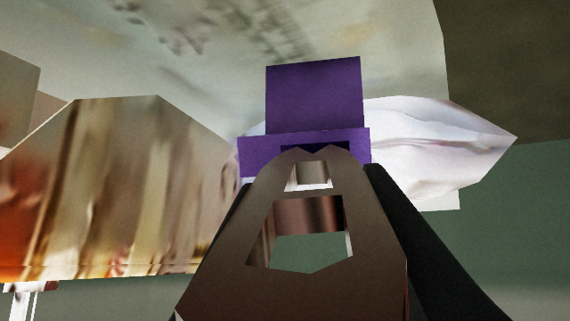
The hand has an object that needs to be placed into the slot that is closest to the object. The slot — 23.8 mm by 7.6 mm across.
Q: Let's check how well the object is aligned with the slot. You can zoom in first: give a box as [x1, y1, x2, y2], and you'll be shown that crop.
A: [190, 40, 390, 240]
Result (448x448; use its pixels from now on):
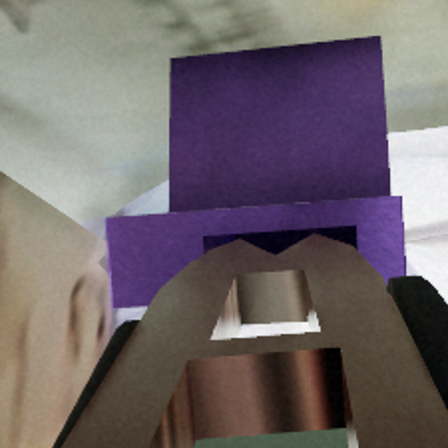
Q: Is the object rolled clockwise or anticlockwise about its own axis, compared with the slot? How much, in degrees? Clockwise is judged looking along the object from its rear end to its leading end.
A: 0°
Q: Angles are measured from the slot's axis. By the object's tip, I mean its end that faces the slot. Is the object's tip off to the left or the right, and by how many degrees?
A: The left, 5°
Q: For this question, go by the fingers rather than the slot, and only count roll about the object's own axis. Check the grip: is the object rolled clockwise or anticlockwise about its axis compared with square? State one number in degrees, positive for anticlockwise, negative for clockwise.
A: 1
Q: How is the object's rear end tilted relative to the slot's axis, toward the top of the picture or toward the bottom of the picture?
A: down
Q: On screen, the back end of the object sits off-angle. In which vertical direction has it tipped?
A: Down
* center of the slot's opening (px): (279, 255)
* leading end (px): (277, 254)
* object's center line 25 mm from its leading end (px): (275, 284)
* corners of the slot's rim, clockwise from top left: (202, 236), (356, 225), (359, 275), (206, 284)
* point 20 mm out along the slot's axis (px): (264, 261)
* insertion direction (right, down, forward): [0.18, -0.06, 0.98]
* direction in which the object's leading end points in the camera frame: [0.09, -0.16, 0.98]
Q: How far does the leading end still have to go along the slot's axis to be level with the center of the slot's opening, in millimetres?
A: Unclear from nearly end-on: probably 0 to 8 mm. A side view would help.
